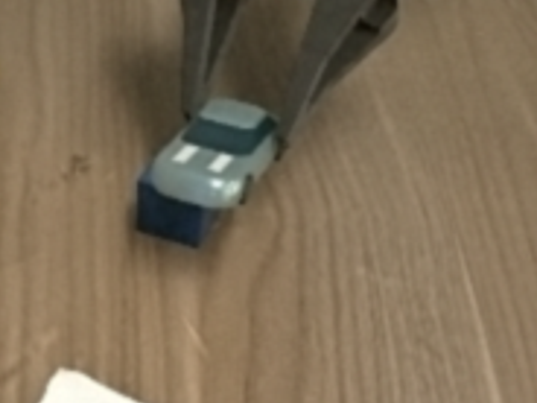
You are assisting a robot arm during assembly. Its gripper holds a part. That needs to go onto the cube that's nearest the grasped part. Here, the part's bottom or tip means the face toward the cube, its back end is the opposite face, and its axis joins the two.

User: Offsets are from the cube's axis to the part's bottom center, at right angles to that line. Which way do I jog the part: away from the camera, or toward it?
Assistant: away
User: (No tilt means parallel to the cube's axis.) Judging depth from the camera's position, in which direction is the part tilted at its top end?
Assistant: Away from the camera's position
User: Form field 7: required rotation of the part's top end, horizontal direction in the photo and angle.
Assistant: Left, 2°
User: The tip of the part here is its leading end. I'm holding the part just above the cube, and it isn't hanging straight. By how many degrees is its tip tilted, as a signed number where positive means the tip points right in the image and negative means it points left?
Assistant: -2°
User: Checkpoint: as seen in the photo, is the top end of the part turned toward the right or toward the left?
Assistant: right
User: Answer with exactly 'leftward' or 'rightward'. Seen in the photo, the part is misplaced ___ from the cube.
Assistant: rightward
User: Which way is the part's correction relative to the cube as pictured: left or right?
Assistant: Left
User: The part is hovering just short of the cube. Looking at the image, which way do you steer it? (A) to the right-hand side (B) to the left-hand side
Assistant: B
